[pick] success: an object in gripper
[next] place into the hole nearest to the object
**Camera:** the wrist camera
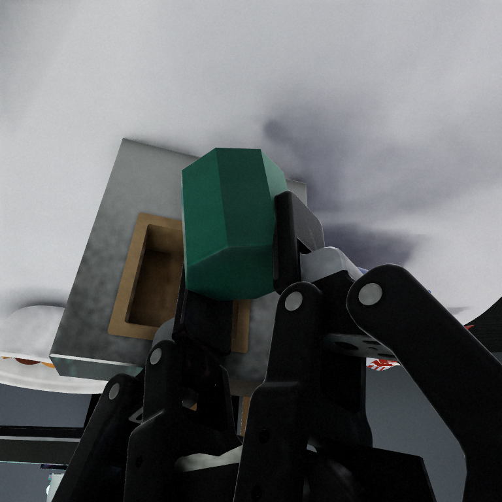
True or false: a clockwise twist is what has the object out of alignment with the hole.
False

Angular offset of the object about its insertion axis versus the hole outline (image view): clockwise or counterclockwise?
counterclockwise

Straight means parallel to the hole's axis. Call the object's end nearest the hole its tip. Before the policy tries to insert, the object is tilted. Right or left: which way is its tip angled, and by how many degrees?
Right, 7 degrees

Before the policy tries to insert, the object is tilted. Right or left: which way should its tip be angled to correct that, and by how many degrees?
Left, 7 degrees

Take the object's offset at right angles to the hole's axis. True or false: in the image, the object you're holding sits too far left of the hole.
False

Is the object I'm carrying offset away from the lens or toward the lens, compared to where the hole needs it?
It's offset away from the lens.
